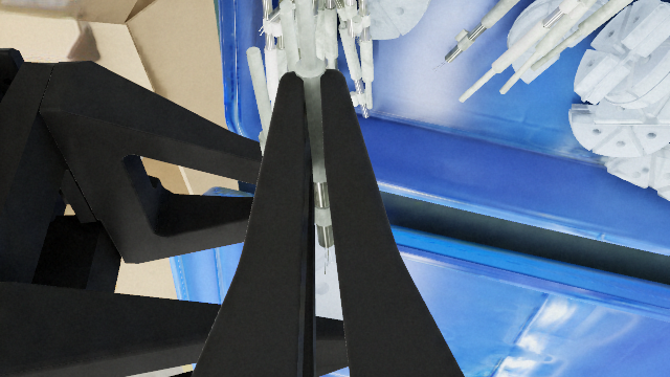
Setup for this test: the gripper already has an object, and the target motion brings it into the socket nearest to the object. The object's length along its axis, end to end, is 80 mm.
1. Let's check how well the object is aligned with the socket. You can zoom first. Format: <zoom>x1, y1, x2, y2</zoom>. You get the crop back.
<zoom>270, 200, 440, 370</zoom>
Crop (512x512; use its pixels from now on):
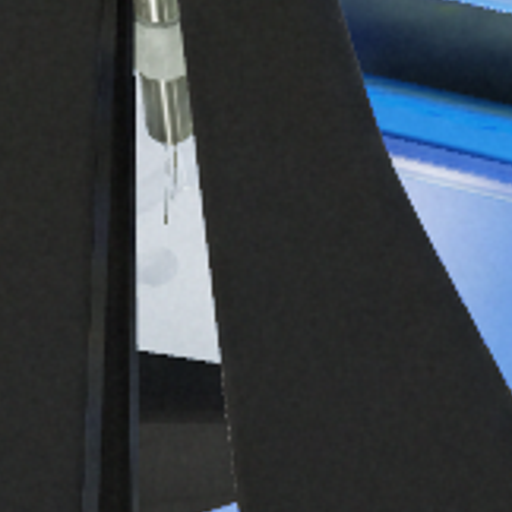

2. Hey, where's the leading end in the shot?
[169, 211]

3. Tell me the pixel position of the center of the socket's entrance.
[154, 268]

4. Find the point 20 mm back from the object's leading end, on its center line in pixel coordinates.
[153, 51]

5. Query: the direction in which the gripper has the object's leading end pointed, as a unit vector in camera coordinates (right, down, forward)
[0.04, 0.60, 0.80]

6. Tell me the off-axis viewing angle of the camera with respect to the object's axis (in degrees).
30.6°

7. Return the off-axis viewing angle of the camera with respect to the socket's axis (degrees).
30.3°

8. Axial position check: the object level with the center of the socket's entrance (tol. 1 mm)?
No

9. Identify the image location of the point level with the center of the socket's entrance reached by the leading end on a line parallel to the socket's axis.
[182, 297]

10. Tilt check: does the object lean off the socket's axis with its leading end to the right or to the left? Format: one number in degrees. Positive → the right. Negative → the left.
-1.2

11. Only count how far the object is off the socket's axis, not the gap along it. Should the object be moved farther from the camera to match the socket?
Yes

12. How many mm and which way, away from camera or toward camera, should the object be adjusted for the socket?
2.8 mm away from the camera.

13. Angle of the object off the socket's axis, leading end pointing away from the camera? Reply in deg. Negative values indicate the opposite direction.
1.1
